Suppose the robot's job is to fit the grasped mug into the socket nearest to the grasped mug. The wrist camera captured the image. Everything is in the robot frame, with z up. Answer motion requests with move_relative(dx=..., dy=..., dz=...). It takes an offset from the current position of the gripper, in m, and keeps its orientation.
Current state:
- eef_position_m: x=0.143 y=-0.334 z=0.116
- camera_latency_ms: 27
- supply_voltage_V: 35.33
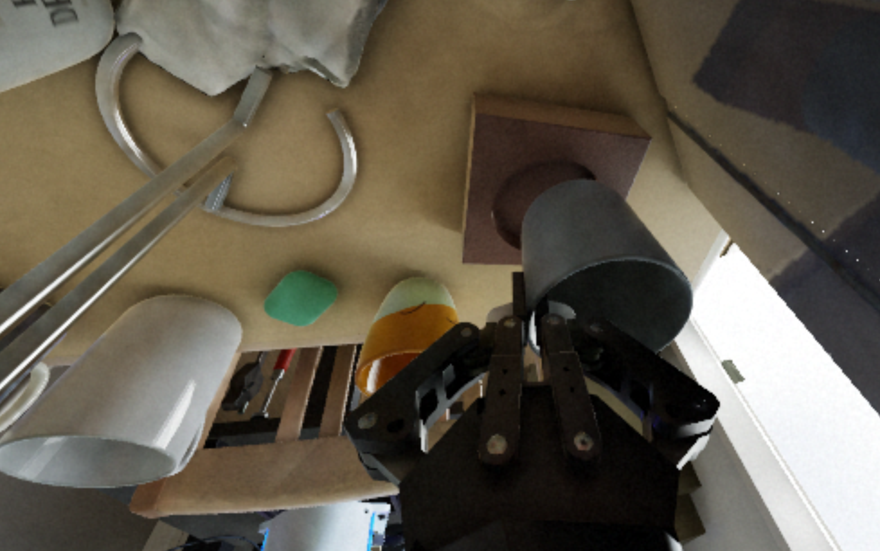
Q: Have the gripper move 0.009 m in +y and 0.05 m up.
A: move_relative(dx=0.000, dy=0.009, dz=0.050)

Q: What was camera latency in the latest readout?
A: 27 ms
